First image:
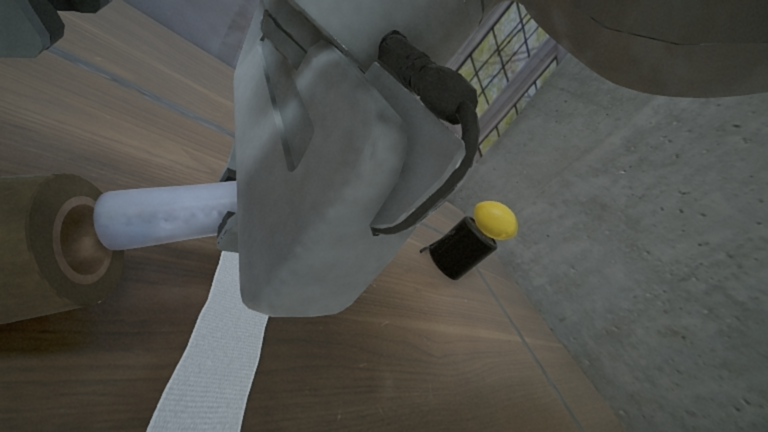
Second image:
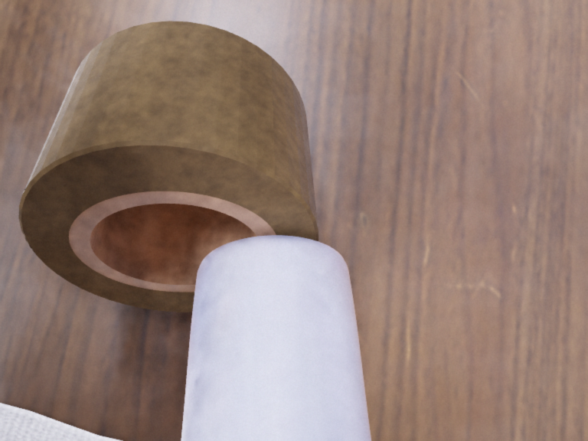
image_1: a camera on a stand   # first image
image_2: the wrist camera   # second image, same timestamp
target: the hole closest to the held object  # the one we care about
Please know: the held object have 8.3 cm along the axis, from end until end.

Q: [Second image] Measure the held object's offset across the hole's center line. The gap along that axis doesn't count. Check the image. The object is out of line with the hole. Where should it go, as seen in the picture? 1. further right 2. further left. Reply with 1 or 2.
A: 2
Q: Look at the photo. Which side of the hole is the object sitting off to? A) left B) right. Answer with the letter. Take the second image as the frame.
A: B
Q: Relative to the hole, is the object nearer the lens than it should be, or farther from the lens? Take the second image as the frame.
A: Farther
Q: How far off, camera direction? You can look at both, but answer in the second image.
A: 7 mm too far from the camera.
